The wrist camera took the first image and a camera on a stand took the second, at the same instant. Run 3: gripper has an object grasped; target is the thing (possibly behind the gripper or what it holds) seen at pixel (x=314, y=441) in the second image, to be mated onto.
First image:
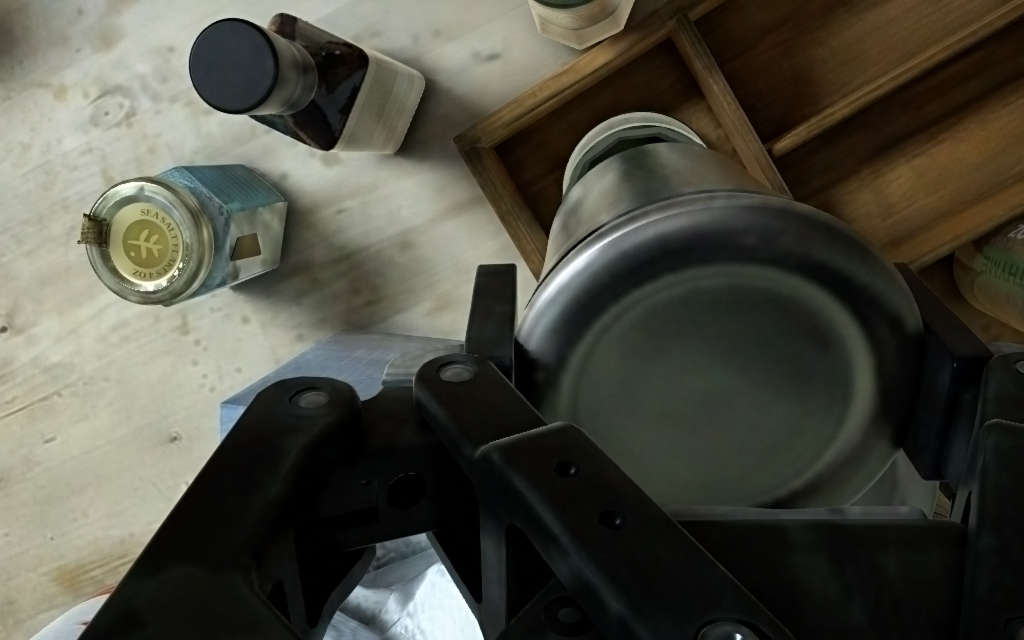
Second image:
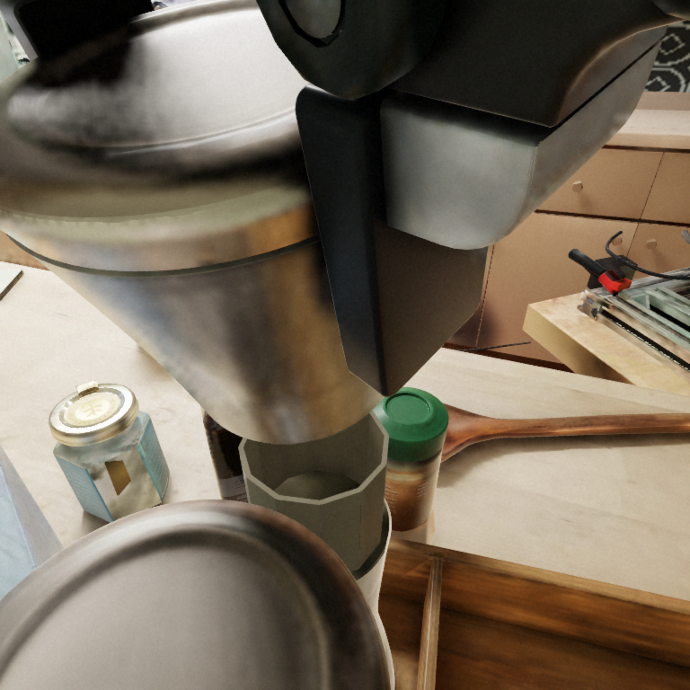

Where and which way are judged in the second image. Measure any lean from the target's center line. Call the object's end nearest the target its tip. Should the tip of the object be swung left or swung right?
It should be swung left.
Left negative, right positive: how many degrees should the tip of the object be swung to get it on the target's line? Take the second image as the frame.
-8°
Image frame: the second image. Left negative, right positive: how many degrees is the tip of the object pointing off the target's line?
8°
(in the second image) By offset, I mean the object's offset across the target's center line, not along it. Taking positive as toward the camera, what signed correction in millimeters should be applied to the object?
-6 mm
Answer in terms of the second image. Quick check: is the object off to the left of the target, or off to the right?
It's off to the left.
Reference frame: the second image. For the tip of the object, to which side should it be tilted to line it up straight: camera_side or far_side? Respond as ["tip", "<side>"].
["tip", "camera_side"]
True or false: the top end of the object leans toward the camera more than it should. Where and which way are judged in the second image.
True
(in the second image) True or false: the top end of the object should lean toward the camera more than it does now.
False
